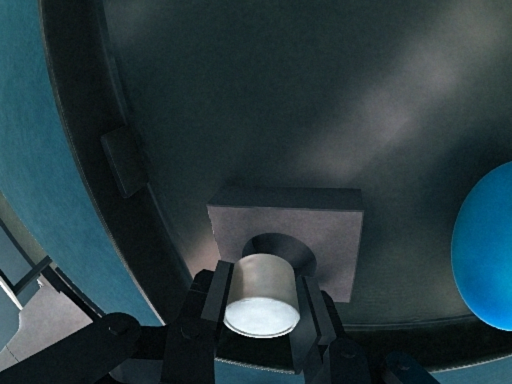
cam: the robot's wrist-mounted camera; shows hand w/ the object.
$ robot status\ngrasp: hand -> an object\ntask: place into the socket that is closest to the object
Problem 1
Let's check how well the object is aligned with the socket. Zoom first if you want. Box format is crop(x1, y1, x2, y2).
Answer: crop(140, 180, 340, 380)
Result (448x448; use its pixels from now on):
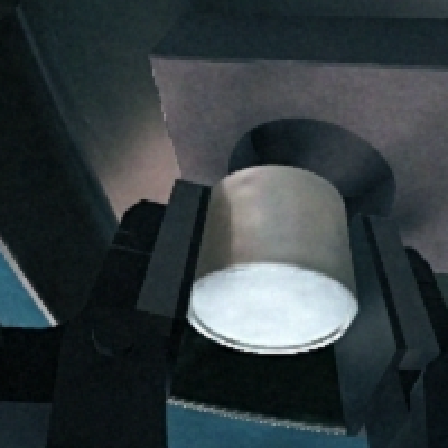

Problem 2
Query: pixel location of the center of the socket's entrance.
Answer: (310, 186)

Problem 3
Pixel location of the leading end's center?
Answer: (275, 213)

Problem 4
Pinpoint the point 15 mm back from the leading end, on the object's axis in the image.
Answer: (272, 273)

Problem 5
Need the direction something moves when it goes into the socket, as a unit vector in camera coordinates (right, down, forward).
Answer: [0.28, -0.47, 0.84]

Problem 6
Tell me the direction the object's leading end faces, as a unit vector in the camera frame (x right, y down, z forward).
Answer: [0.06, -0.49, 0.87]

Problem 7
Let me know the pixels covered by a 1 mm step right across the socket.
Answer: 5.0

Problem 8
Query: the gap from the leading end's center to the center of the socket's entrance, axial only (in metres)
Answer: 0.0057

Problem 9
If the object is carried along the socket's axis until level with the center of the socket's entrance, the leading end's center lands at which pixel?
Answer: (283, 193)

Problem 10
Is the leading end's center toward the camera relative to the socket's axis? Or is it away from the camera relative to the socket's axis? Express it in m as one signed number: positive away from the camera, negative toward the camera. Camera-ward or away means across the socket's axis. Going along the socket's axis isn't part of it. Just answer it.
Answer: 0.0045

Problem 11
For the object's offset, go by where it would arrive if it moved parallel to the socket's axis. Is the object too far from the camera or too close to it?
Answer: Too far from the camera, by 4.5 mm.

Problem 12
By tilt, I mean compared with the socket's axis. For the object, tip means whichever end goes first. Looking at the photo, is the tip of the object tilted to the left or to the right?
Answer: To the left.
